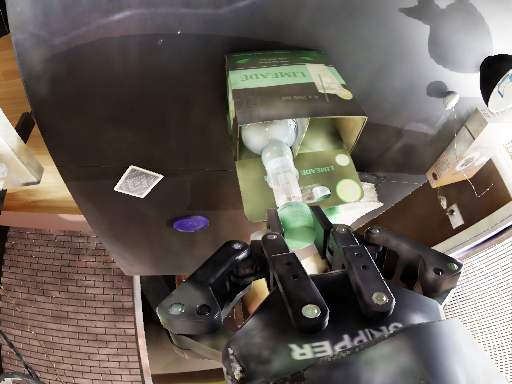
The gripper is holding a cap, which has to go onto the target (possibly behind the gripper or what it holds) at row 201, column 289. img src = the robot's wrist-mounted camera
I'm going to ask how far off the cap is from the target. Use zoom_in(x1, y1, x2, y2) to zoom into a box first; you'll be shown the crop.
zoom_in(250, 180, 350, 280)
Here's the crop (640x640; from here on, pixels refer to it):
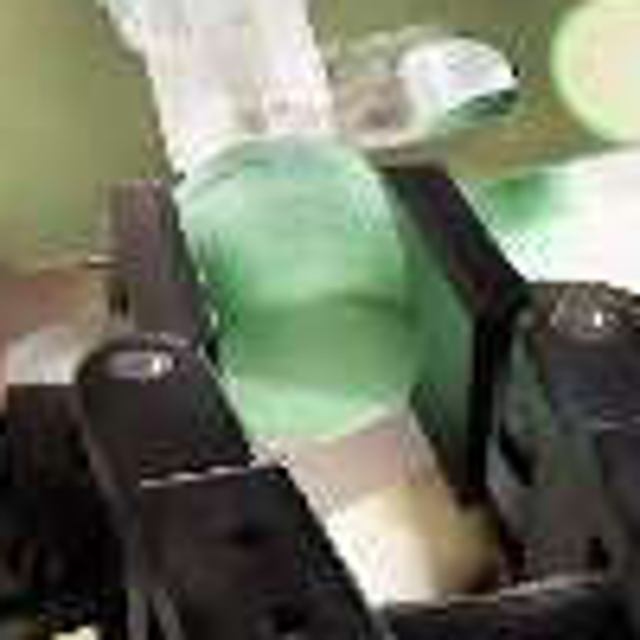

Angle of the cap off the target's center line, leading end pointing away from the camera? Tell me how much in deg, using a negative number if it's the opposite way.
+23

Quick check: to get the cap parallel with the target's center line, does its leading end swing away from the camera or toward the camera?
Toward

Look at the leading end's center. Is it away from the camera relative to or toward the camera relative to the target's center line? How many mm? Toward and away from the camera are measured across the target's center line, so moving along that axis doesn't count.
Toward, 1.7 mm

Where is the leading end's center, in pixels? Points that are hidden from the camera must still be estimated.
(272, 218)

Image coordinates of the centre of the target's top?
(251, 138)

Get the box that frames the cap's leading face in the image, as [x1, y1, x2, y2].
[161, 134, 380, 294]

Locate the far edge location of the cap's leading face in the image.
(290, 289)

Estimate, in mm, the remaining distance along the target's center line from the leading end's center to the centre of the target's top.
10.8 mm

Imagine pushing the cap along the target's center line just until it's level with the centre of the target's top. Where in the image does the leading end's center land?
(249, 132)

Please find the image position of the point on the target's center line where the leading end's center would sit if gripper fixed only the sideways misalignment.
(273, 223)

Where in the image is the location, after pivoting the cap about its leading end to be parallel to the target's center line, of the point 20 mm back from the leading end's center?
(315, 388)
